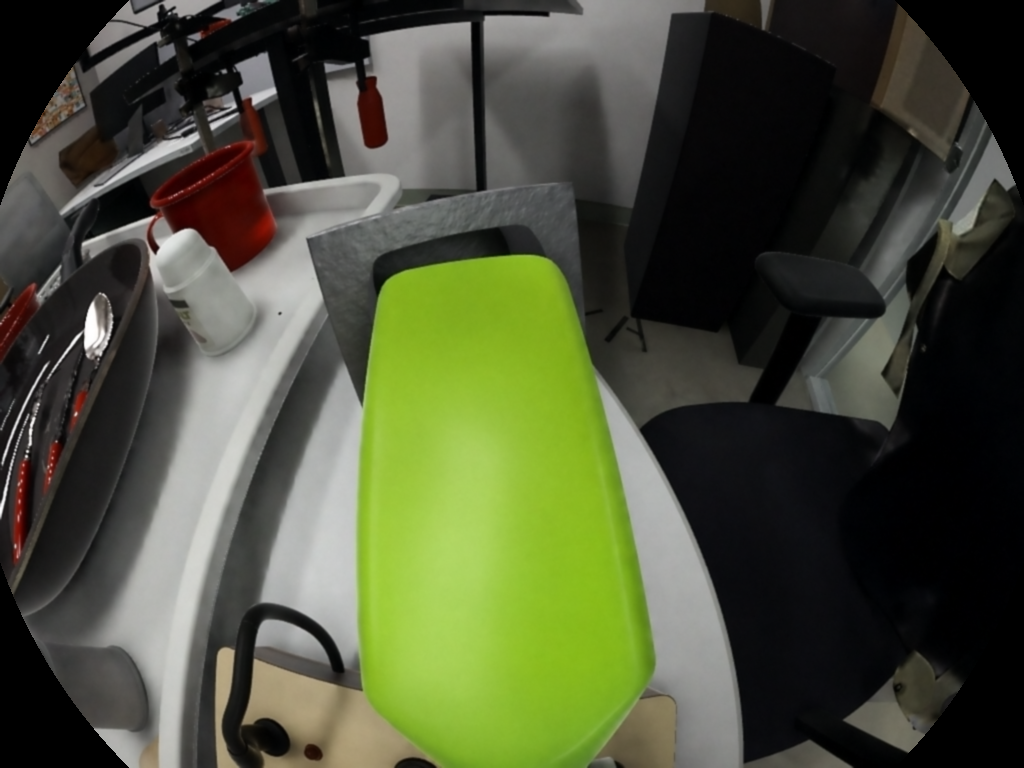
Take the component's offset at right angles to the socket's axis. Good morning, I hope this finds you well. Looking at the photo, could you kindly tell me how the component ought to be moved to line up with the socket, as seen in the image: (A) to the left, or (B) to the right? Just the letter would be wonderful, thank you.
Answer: A

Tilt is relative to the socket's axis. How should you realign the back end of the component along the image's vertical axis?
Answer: Tilt it up

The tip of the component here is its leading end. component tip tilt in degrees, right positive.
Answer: 9
